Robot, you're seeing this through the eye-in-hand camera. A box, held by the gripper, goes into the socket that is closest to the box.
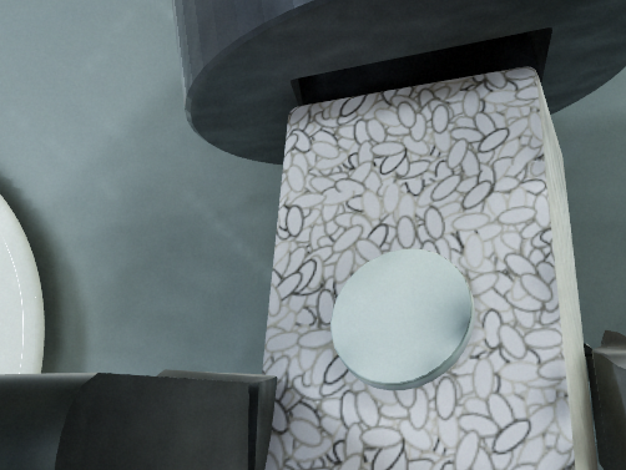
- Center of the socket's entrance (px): (423, 82)
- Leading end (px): (428, 128)
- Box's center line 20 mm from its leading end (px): (429, 244)
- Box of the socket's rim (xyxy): [289, 26, 553, 132]
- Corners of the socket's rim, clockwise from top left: (289, 79), (553, 26), (541, 84), (307, 132)
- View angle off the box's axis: 52.5°
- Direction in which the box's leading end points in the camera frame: [0.00, -0.72, 0.70]
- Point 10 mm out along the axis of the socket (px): (437, 144)
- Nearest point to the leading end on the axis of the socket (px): (432, 121)
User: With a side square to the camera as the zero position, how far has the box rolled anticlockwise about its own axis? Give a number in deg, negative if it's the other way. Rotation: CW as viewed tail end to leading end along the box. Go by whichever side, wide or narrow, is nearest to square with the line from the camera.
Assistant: +14.5
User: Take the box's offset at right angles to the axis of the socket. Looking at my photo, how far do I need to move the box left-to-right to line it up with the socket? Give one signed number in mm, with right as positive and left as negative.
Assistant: +0.9 mm
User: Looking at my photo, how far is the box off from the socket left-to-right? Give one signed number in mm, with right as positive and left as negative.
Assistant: -0.9 mm
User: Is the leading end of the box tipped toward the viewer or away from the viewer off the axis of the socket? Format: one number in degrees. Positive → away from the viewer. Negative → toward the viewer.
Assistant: +19.0
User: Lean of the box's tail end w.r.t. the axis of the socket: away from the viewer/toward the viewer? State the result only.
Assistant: Toward
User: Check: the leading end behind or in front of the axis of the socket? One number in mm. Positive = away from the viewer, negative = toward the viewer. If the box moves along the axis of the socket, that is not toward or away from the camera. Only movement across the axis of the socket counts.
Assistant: +2.7
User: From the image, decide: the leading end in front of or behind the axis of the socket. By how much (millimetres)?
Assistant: Behind, 2.7 mm
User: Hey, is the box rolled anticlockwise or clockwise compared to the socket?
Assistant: Anticlockwise
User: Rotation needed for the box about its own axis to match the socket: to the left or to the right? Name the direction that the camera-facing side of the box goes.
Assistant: Right
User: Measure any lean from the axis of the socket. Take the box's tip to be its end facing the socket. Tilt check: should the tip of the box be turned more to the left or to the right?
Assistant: left
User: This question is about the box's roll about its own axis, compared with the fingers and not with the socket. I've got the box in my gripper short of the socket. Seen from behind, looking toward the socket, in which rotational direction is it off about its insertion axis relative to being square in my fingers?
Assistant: Counter-clockwise
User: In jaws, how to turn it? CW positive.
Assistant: +13.5°
